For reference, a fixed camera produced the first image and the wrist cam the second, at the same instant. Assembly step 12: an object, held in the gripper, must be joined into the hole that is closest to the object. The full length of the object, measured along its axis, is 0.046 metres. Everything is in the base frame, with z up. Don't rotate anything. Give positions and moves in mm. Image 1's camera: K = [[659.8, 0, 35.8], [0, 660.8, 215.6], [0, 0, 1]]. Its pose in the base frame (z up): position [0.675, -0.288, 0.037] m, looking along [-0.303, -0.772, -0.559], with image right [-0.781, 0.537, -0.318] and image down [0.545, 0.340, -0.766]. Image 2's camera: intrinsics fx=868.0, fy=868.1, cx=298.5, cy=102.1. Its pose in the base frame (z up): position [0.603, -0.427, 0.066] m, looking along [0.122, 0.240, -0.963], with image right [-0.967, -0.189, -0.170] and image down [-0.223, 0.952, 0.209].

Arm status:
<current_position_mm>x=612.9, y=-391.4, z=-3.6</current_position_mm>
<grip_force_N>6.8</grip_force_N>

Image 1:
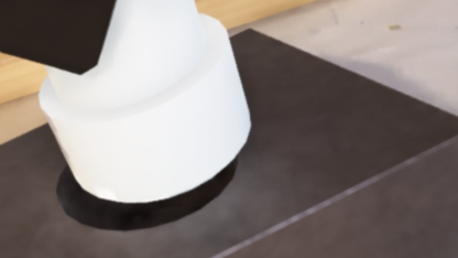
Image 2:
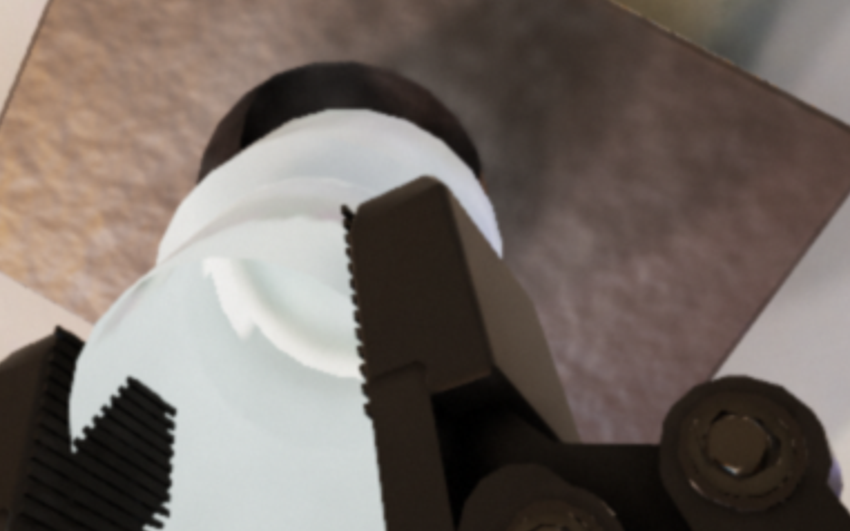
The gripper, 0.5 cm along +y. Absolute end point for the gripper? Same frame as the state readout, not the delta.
x=612.9, y=-386.4, z=-3.6
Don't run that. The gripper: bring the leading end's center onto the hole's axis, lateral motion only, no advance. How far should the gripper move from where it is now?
x=3.3, y=-3.3, z=0.0
